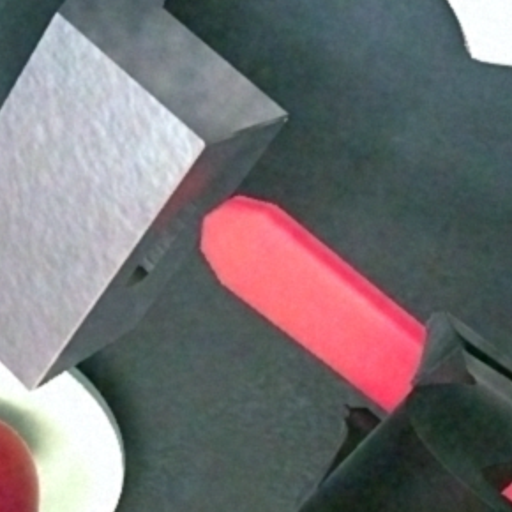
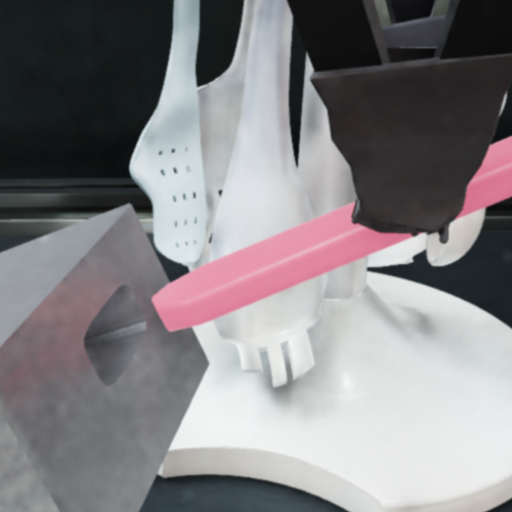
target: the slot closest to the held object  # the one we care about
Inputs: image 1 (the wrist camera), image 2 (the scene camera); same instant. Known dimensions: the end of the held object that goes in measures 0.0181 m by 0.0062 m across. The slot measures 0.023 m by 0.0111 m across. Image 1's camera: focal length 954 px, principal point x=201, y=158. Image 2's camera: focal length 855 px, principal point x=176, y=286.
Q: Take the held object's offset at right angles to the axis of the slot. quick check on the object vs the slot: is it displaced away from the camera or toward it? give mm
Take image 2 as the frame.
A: away from the camera, 11.1 mm

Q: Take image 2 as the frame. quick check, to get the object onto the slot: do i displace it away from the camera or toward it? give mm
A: toward the camera, 11.1 mm

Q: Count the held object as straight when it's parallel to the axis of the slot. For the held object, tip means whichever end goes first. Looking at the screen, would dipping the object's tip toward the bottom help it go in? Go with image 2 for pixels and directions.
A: No

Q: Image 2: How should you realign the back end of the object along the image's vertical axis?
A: Tilt it down

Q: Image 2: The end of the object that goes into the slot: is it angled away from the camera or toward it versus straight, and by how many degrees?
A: Toward the camera, 2°

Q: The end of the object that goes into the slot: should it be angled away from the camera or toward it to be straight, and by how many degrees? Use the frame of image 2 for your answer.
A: Away from the camera, 2°

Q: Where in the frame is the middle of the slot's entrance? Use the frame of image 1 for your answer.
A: x=163, y=243

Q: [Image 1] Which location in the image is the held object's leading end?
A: x=213, y=212

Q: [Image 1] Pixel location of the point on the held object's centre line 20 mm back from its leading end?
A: x=294, y=282

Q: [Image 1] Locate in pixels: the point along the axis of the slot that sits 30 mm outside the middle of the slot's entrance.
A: x=280, y=352

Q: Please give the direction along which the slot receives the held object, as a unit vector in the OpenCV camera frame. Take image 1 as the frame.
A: [-0.72, -0.64, 0.25]

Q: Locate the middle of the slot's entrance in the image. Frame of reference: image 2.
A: x=117, y=333

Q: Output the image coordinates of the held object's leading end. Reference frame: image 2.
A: x=160, y=309

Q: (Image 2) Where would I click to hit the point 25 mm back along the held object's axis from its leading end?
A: x=283, y=262

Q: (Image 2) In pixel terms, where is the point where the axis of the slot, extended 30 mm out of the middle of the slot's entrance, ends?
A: x=274, y=284

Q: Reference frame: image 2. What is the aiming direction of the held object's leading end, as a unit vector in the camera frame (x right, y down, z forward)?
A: [-0.86, 0.34, 0.39]

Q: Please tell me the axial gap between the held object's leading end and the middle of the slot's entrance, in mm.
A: 3.9

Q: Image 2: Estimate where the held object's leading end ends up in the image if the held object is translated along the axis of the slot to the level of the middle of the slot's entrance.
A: x=142, y=315

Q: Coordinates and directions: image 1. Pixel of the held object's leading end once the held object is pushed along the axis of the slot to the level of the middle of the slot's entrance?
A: x=198, y=198

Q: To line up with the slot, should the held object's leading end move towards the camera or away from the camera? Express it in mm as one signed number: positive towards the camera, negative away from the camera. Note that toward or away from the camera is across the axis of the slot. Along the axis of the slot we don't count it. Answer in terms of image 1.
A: -3.3
